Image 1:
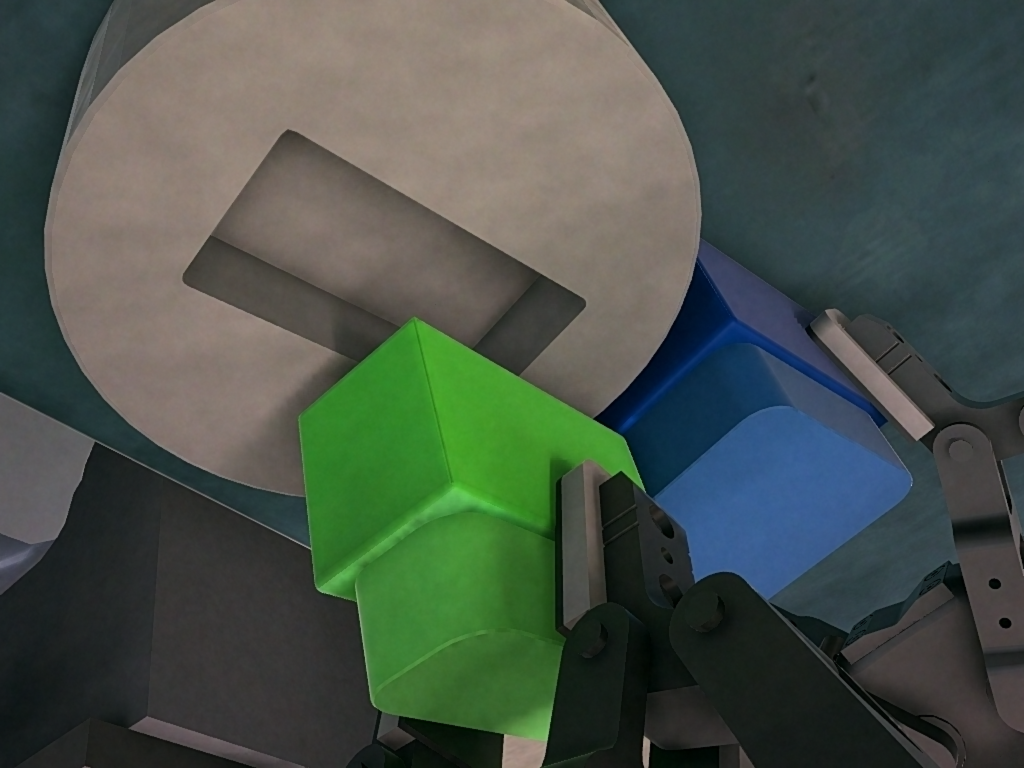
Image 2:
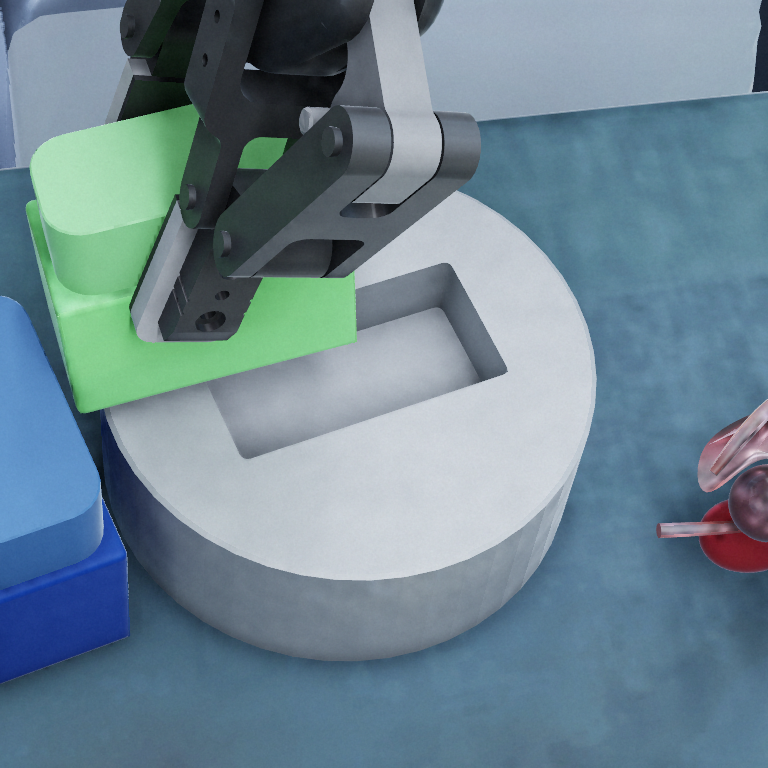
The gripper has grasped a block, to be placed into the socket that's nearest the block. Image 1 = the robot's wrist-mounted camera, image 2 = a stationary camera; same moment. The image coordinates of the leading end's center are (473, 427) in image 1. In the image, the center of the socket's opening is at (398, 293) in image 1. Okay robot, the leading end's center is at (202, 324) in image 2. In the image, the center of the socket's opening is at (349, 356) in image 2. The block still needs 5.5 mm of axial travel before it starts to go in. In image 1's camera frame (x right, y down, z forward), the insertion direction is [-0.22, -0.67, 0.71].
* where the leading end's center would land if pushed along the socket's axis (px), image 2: (201, 338)
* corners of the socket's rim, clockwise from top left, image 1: (286, 124), (590, 302), (479, 415), (177, 282)
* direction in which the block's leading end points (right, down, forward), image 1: [-0.23, -0.74, 0.63]

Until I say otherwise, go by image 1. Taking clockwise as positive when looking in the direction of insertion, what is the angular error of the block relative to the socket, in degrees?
6°

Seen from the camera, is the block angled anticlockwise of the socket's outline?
No

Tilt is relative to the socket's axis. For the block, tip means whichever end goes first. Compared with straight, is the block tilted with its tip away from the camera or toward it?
It's tilted with its tip toward the camera.

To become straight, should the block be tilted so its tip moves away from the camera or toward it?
It should be tilted so its tip moves away from the camera.
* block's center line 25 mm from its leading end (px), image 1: (501, 531)
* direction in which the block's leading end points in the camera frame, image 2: [0.01, 0.57, 0.82]

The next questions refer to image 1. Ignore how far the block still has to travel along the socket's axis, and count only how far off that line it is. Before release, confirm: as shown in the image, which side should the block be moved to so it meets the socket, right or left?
Left
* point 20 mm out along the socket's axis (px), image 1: (414, 366)
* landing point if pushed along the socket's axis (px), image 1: (468, 408)
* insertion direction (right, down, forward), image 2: [-0.09, 0.55, 0.83]
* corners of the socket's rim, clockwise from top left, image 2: (186, 340), (448, 260), (511, 372), (242, 461)
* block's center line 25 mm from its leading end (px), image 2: (192, 255)
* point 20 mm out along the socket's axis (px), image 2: (355, 306)

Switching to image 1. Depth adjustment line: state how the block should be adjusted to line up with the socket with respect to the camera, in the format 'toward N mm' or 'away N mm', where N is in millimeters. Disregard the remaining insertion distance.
toward 33.1 mm

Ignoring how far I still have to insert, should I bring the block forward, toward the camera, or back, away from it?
I should bring it forward.

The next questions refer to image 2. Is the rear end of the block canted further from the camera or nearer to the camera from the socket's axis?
further

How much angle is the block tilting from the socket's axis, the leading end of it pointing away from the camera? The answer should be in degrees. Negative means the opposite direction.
-2
